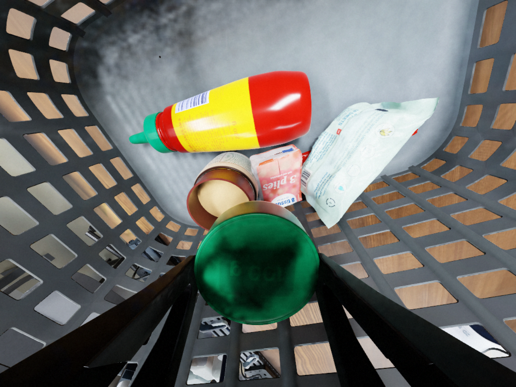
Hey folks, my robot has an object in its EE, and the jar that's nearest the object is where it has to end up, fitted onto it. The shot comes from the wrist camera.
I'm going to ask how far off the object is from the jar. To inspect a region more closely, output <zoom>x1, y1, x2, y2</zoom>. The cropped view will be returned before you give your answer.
<zoom>140, 80, 370, 310</zoom>
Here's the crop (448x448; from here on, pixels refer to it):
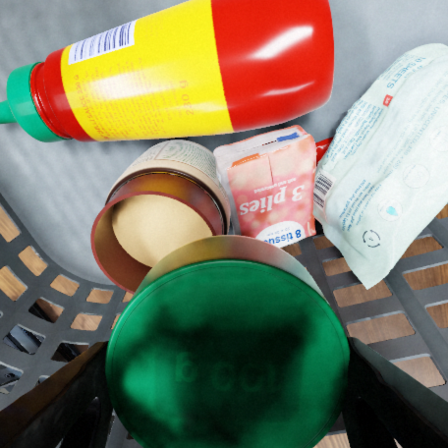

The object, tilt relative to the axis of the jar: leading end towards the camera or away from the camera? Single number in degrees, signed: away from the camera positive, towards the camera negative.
16

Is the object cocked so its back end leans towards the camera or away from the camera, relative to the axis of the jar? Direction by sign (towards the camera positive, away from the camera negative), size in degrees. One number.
16

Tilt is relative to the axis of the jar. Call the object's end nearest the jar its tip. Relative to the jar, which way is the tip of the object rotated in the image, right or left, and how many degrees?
Right, 2 degrees

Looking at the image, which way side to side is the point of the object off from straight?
Right

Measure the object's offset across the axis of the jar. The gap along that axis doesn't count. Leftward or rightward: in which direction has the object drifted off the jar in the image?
Rightward

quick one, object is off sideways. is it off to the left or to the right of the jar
to the right
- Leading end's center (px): (228, 330)
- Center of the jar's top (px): (155, 250)
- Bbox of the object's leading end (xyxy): [130, 234, 326, 414]
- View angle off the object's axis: 30°
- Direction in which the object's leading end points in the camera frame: [0.00, -0.20, 0.98]
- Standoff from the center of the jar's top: 43.1 mm
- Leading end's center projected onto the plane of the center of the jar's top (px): (230, 259)
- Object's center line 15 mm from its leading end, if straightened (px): (227, 368)
